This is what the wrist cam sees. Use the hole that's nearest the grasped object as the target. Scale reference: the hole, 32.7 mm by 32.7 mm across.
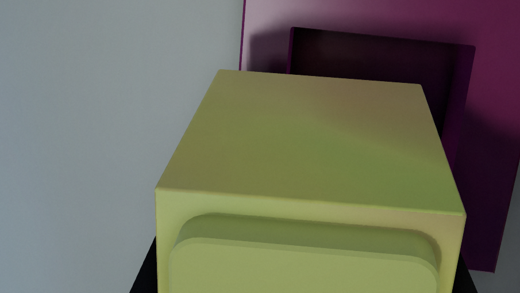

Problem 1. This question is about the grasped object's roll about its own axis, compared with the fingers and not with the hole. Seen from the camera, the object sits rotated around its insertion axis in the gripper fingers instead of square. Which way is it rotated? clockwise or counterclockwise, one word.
clockwise
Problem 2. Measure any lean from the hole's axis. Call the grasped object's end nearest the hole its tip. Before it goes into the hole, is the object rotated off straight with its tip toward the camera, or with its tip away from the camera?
It's rotated with its tip toward the camera.
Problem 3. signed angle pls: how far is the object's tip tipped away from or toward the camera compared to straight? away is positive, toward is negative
-5°
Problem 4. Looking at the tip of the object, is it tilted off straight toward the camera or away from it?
Toward
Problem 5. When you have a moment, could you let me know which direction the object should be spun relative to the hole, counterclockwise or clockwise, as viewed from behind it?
Clockwise
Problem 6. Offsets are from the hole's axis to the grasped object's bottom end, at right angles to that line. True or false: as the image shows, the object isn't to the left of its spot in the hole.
False
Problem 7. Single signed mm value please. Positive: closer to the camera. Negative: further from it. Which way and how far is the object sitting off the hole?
-2.2
